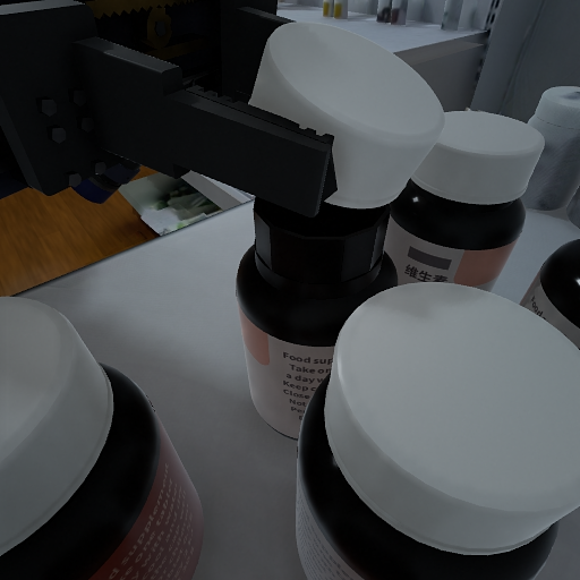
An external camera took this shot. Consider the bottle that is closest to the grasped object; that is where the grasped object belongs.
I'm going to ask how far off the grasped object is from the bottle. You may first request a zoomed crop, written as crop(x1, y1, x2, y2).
crop(140, 20, 440, 320)
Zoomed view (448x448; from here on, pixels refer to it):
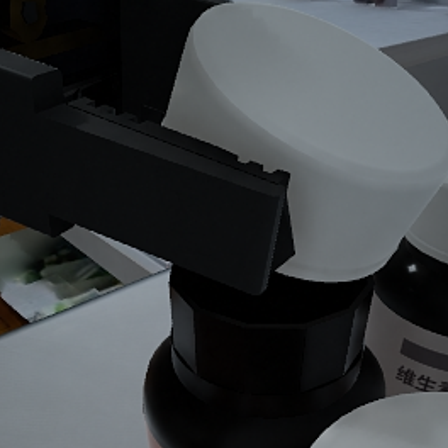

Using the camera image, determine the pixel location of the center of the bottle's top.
(269, 269)

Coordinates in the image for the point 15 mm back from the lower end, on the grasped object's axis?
(320, 108)

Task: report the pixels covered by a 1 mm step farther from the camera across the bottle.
2.5

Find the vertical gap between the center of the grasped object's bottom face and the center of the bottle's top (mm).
17 mm

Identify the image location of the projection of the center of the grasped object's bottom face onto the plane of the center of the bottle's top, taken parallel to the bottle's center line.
(277, 266)

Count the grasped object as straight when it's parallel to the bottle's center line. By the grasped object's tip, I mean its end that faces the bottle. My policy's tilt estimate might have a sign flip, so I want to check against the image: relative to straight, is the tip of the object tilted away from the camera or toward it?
The tip is tilted away from the camera.

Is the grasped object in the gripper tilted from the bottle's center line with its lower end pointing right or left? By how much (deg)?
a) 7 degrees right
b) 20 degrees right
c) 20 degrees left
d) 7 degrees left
c

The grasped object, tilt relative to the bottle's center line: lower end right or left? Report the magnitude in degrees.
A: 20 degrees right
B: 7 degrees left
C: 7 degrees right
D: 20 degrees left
D
